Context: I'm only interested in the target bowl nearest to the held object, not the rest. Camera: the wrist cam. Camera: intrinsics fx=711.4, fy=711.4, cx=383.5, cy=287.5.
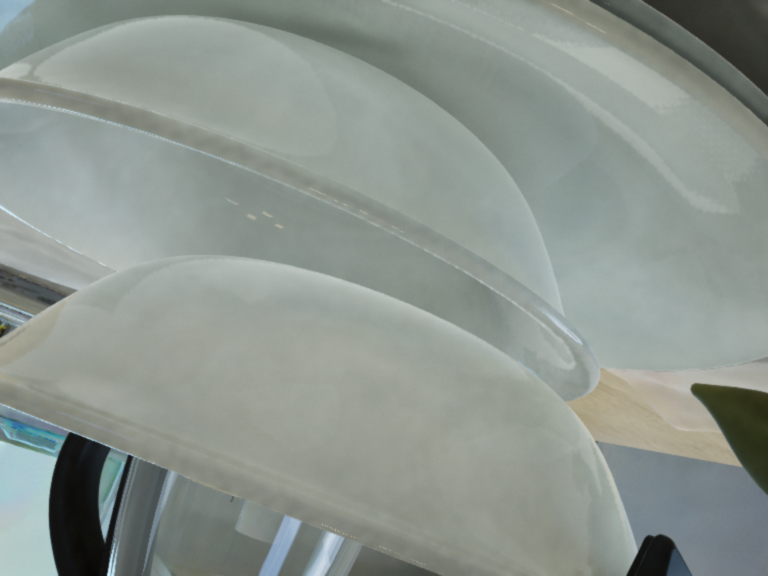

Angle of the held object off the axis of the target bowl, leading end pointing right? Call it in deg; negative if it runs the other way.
1.3

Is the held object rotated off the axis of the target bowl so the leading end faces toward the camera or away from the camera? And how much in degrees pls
Away, 4.4°

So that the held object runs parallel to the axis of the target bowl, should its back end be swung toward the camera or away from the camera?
Away

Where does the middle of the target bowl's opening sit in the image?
(263, 288)

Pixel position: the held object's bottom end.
(366, 345)

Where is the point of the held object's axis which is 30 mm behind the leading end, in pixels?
(312, 488)

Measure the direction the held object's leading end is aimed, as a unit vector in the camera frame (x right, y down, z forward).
[0.34, -0.88, 0.32]

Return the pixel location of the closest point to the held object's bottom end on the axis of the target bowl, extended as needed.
(256, 306)

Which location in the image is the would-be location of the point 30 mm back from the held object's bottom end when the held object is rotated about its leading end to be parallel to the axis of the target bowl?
(314, 489)

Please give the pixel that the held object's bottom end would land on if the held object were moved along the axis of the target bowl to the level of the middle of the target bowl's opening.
(373, 327)

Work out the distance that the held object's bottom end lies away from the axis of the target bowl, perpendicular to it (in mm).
24 mm
